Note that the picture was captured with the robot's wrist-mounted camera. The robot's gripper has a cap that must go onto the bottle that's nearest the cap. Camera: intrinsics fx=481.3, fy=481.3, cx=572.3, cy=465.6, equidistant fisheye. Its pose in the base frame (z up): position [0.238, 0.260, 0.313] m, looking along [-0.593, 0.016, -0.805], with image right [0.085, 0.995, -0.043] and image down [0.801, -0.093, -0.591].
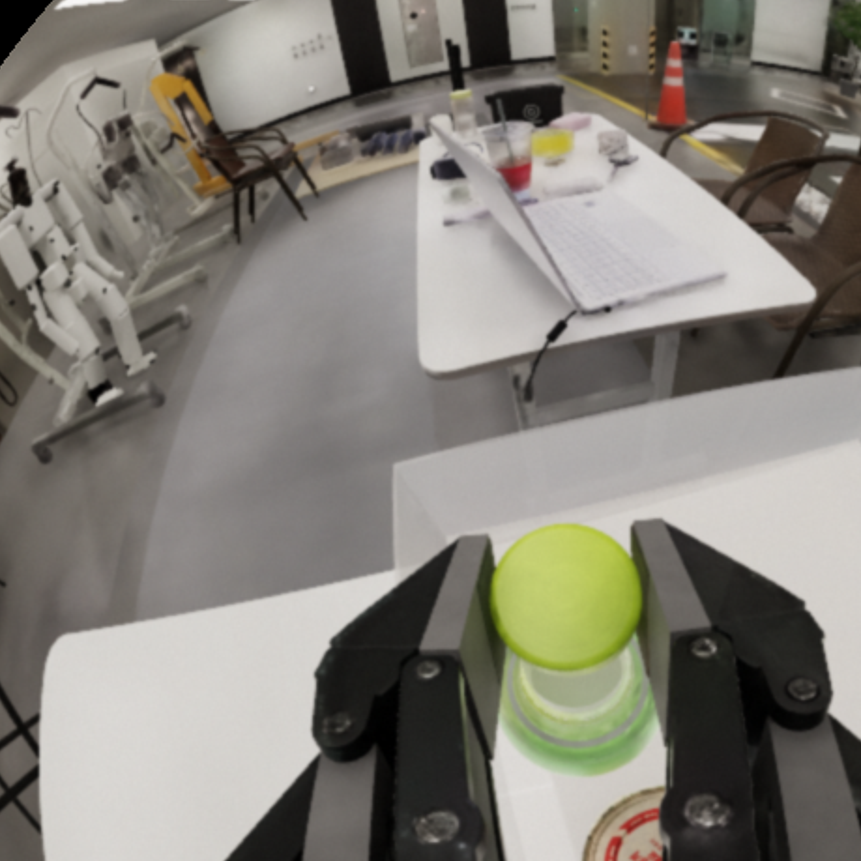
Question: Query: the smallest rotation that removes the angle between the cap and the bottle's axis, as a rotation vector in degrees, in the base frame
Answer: [0, -8, 0]
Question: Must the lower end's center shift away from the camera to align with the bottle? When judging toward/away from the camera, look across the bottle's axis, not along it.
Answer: No
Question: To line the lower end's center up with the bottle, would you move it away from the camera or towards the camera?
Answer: Towards
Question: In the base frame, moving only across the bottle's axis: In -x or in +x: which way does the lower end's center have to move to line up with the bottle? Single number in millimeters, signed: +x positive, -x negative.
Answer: 6.0
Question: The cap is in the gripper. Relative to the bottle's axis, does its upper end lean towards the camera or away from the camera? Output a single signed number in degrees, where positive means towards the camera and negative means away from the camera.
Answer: 7.7
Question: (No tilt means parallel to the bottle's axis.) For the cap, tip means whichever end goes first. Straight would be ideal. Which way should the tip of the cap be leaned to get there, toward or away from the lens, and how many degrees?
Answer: Toward the lens, 7.7°
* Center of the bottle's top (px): [574, 657]
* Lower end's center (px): [568, 606]
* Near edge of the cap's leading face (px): [579, 675]
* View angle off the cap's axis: 12.1°
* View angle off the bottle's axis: 13.7°
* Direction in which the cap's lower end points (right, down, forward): [0.04, 0.48, 0.88]
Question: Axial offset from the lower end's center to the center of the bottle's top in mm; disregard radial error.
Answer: Hard to tell when looking along the axis: probably 11 to 24 mm. A look from the side would settle it.
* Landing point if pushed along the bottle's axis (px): [572, 634]
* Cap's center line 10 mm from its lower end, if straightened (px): [565, 588]
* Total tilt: 7.8°
